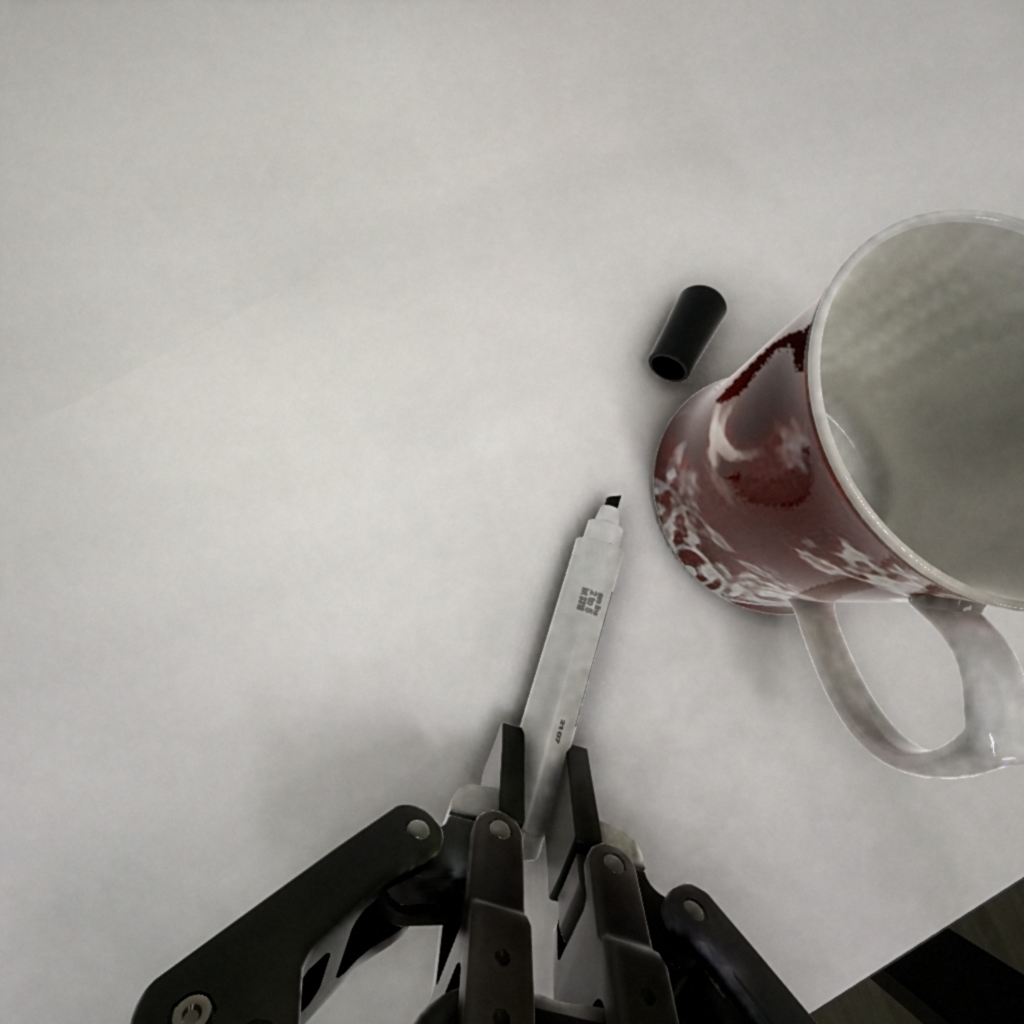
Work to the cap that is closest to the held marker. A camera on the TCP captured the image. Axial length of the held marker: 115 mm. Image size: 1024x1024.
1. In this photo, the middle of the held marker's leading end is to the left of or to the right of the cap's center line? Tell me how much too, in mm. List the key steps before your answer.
Leading end at (616, 494), cap at (668, 368)
Gap along the axis ≈ 54.7 mm
Pushed straight in, it lands at (683, 371)
Its miss has a component of 15.3 px right
Scale that way ≈ 2.7 px/mm
Offset = 15.3 / 2.7 = 5.7 mm
So: Right, 5.7 mm

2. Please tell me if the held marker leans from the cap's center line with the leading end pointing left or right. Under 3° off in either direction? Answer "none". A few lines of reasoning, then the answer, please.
Leading end at (616, 494)
50 mm back along its center line: (576, 633)
If it were straight, that would be at (546, 620)
The difference has a component of 32.3 px right
At about 3.1 px/mm, that's 32.3 / 3.1 = 10.4 mm
Its back end leans asin(10.4 / 50) = 12° that way, so its leading end points left
So: Left

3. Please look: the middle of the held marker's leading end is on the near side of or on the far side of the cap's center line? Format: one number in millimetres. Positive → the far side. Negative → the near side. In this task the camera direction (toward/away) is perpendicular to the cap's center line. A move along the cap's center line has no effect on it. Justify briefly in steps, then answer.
Leading end at (616, 494), cap at (668, 368)
Gap along the axis ≈ 54.7 mm
Pushed straight in, it lands at (683, 371)
Its miss has a component of 3.6 px to the near side
Scale that way ≈ 1.55 px/mm
Offset = 3.6 / 1.55 = 2.3 mm
So: -2.3

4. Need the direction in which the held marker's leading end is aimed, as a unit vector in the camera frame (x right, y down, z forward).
[0.31, -0.92, 0.25]
